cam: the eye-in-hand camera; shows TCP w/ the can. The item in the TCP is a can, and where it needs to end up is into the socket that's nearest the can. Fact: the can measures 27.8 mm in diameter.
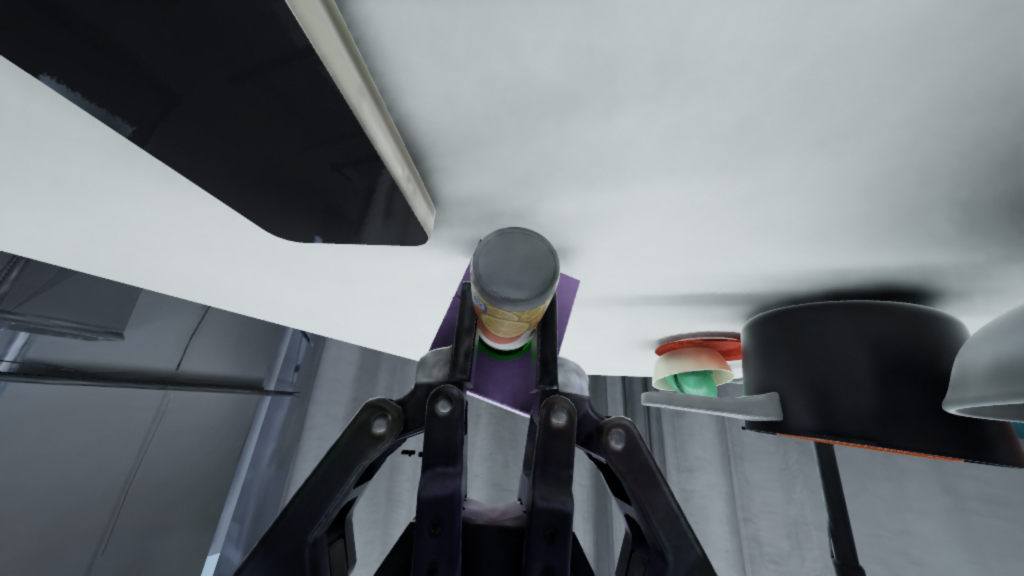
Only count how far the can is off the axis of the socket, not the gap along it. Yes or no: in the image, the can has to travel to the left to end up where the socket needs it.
No
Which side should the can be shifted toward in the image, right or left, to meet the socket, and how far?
Right, 1 mm
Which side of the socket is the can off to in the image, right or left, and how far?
Left, 1 mm
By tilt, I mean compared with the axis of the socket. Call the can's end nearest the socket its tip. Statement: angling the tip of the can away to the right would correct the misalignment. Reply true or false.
false
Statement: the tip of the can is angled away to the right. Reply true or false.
true
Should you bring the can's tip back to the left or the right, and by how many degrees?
The left, 6°
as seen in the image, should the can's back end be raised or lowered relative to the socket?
it should be lowered.
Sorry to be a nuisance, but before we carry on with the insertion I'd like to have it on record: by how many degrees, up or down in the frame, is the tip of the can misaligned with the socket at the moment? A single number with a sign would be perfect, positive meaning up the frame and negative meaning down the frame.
-6°
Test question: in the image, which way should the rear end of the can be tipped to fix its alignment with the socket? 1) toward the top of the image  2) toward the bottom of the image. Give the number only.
2
